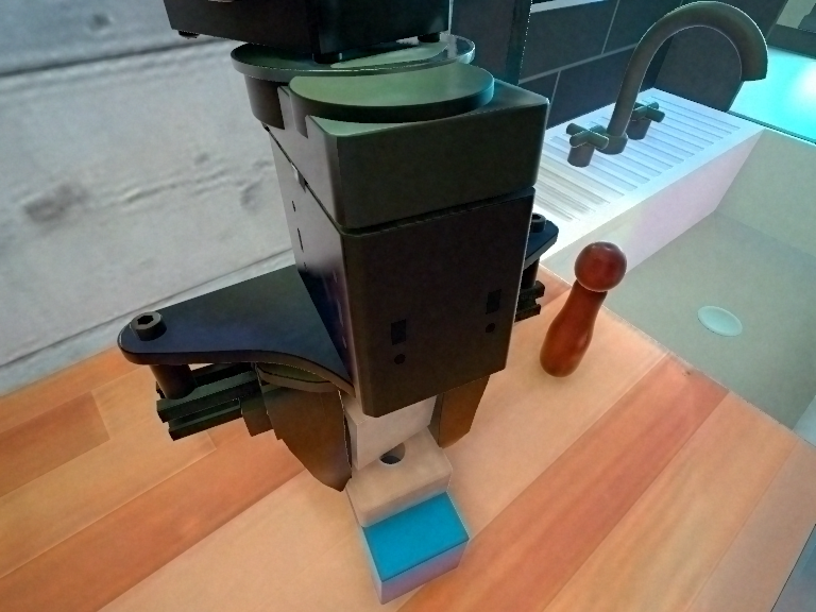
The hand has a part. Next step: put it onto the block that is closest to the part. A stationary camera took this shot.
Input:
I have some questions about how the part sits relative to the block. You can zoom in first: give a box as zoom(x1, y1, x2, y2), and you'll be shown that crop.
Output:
zoom(240, 280, 540, 580)
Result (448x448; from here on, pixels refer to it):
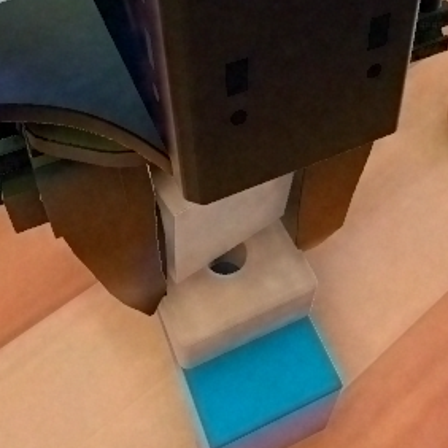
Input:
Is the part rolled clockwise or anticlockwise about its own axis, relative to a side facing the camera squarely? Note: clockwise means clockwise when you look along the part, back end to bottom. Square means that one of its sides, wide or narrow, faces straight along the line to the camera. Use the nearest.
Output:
Anticlockwise
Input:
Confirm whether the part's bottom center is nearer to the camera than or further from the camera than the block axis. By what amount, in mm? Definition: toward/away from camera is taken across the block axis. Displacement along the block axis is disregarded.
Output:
10.8 mm further
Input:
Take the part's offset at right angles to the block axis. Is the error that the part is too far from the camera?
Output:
Yes
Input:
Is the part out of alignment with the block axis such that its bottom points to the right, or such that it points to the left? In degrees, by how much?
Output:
1.6 degrees left
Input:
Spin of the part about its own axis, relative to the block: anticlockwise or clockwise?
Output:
Anticlockwise
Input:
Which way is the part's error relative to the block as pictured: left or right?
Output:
Left
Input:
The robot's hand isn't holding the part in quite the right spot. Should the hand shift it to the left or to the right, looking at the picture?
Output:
It should shift it to the right.
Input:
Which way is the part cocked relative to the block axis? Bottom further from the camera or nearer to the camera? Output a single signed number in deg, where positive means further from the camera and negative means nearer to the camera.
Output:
3.8
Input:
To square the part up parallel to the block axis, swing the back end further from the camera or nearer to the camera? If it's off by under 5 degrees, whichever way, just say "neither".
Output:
neither
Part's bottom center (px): (200, 189)
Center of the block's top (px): (223, 250)
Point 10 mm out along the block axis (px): (224, 225)
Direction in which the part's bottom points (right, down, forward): [-0.07, 0.65, 0.75]
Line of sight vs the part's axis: 28.2 degrees
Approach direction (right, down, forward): [-0.04, 0.70, 0.71]
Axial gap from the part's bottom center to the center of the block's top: 5.8 mm
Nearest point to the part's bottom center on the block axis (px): (224, 236)
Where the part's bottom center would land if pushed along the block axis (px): (201, 204)
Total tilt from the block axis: 4.1 degrees
